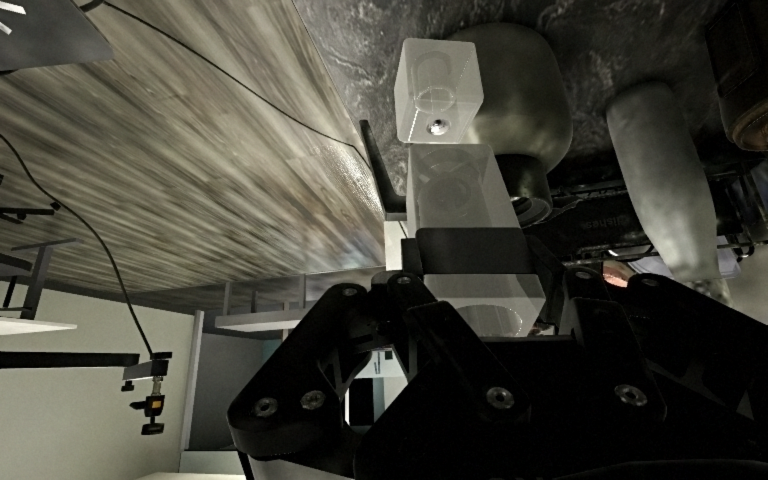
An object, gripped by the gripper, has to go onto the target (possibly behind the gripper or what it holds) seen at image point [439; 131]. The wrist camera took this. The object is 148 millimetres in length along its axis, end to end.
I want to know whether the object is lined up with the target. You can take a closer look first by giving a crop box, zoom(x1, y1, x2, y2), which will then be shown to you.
zoom(370, 90, 540, 260)
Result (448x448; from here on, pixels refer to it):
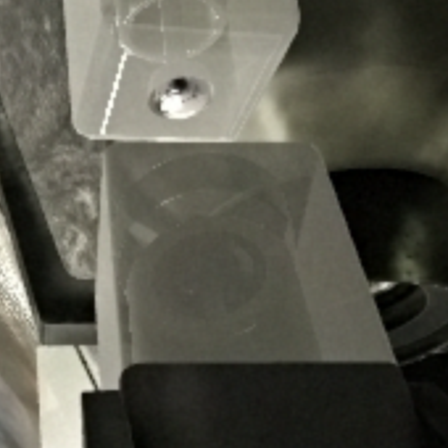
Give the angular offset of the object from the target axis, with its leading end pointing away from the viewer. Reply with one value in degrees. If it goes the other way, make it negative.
+24
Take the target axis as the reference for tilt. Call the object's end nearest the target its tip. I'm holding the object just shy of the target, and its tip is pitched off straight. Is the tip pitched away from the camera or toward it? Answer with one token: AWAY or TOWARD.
AWAY
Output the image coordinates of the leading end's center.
(199,228)
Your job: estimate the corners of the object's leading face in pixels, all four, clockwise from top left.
(103,139), (321,139), (281,304), (94,304)
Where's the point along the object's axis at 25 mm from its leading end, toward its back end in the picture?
(212,299)
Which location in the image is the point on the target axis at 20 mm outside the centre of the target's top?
(190,179)
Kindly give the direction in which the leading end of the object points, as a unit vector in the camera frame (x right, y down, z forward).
[0.00, -0.73, 0.68]
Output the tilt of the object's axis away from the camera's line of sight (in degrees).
38
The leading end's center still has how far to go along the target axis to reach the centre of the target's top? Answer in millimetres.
33.5 mm
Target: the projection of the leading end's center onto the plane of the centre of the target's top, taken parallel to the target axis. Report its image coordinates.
(185,107)
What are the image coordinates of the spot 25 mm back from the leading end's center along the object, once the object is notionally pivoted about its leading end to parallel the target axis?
(211,326)
